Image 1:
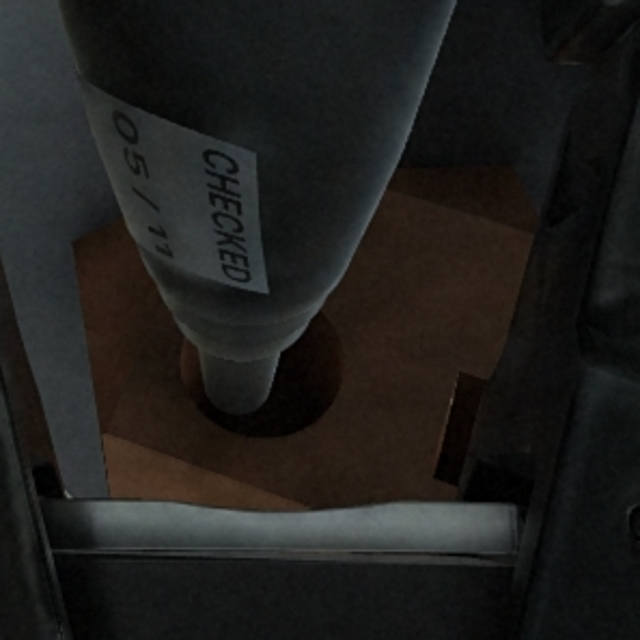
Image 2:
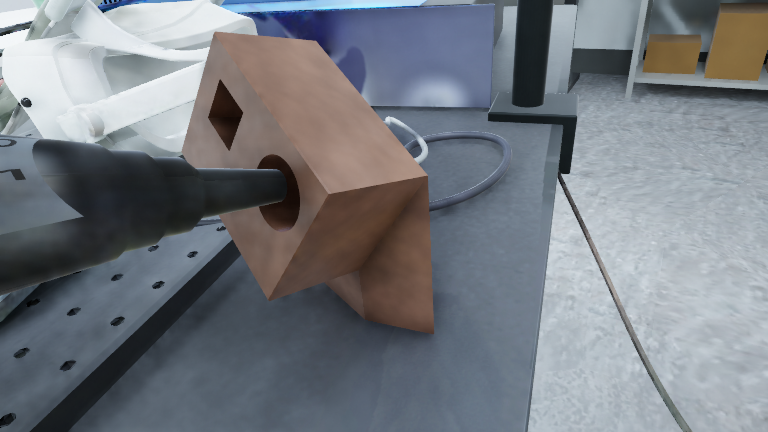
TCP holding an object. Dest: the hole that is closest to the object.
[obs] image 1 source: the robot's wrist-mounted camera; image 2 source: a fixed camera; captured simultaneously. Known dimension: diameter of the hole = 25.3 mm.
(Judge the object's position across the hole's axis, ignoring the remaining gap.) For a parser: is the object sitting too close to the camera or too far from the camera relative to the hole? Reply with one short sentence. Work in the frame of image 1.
It is too close to the camera.

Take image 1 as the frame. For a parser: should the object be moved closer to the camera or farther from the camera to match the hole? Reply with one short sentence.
It should be moved farther from the camera.

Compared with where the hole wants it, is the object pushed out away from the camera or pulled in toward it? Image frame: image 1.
Pulled in

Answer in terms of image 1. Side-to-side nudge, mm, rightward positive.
3.7 mm

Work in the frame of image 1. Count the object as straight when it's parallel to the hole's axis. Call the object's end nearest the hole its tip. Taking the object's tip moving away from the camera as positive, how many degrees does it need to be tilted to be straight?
-3°

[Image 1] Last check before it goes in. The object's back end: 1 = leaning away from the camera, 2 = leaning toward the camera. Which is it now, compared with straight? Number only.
2
